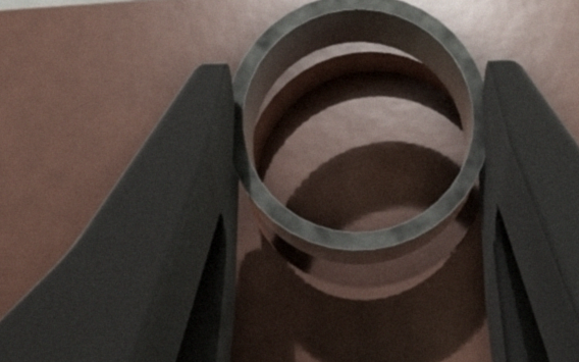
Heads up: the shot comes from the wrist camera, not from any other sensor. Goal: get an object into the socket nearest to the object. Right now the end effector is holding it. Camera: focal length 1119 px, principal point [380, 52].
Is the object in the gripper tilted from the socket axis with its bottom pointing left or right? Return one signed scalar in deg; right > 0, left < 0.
-4

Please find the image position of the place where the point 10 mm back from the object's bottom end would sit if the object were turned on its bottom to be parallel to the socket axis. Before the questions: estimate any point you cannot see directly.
[348, 113]

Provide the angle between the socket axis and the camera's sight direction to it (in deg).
17

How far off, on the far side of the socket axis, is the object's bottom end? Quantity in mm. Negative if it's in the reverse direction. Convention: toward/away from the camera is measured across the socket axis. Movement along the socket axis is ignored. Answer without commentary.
+0.1

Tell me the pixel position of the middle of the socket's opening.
[365, 164]

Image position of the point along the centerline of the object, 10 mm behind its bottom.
[358, 119]

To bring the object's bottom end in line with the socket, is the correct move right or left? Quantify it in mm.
0.2 mm left

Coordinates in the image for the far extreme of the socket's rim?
[326, 59]

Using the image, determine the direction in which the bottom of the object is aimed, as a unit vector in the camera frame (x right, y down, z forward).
[-0.01, 0.31, 0.95]

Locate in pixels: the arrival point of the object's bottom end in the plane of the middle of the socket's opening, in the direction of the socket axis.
[366, 163]

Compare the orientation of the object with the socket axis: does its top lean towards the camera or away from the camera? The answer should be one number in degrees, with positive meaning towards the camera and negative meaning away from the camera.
+6

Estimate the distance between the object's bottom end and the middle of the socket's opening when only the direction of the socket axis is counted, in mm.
8.5

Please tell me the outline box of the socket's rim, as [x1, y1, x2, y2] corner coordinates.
[245, 52, 486, 286]

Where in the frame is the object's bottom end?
[358, 142]

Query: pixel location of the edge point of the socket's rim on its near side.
[408, 279]
